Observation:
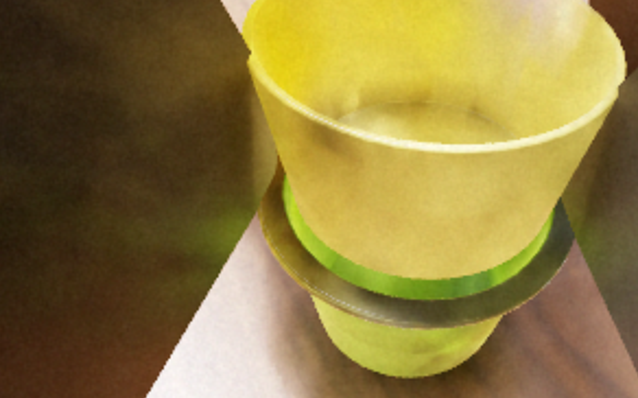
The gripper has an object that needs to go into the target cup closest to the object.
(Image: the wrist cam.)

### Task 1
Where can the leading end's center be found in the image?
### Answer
(423, 178)

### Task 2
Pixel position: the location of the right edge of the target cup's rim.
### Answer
(553, 198)

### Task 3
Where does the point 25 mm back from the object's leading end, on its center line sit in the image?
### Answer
(436, 48)

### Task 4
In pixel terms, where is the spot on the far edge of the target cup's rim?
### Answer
(431, 98)

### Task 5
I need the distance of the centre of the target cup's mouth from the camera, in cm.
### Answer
11.1 cm

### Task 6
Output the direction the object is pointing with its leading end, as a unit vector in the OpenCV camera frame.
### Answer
[-0.10, 0.73, 0.67]

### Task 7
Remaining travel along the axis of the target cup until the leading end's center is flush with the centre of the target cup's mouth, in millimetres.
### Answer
5.0 mm

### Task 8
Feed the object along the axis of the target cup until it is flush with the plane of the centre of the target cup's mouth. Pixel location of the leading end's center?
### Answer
(421, 198)

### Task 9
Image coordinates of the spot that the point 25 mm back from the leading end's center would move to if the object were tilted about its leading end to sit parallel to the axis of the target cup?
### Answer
(438, 54)

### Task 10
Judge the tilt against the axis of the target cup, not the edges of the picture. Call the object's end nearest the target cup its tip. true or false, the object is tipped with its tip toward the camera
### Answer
true

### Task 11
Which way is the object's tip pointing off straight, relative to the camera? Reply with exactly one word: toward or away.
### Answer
toward

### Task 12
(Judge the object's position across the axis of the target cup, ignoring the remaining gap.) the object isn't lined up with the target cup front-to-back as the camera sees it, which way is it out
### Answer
forward, toward the camera

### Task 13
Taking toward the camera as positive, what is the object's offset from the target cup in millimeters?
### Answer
3.7 mm

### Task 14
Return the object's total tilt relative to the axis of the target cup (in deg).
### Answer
4°
